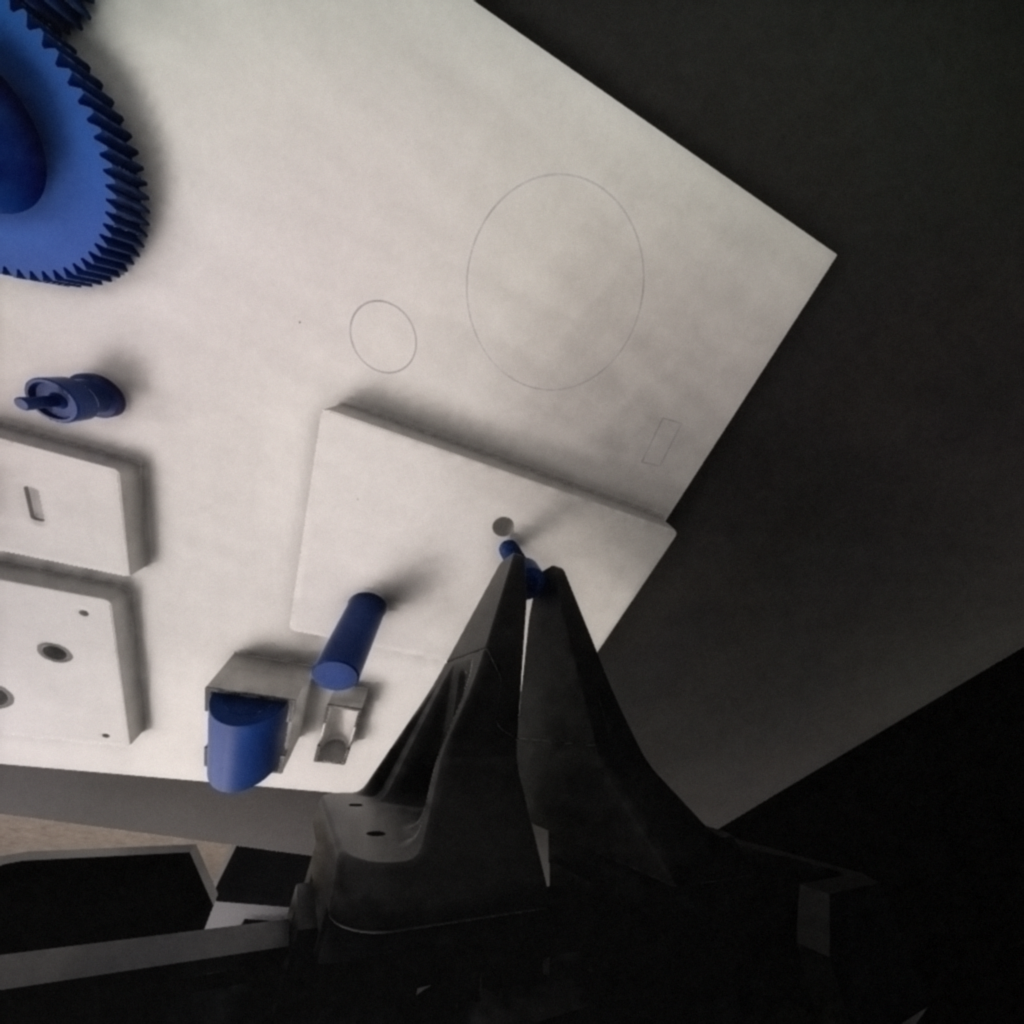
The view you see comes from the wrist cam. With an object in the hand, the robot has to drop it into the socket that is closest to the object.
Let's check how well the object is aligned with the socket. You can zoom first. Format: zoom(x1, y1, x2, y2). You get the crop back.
zoom(450, 500, 550, 600)
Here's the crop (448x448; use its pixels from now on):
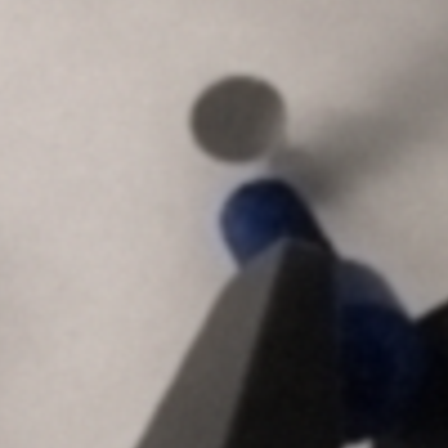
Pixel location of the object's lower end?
(260, 214)
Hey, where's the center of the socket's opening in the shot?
(240, 120)
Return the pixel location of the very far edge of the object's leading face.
(266, 252)
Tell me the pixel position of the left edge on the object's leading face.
(217, 224)
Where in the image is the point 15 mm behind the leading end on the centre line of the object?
(304, 291)
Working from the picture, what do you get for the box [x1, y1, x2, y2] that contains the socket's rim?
[191, 77, 288, 162]
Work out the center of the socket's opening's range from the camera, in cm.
13.4 cm
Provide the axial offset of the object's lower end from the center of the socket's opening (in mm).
2.6
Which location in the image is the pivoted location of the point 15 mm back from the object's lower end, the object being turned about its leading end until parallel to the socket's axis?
(273, 308)
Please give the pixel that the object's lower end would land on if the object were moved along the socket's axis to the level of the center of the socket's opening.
(258, 199)
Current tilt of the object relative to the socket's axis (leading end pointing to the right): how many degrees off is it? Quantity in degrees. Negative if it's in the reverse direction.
-11
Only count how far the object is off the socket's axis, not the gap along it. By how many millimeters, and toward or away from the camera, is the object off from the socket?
8.8 mm away from the camera.
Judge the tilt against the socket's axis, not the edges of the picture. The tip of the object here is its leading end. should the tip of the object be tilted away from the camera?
no
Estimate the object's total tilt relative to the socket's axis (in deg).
11
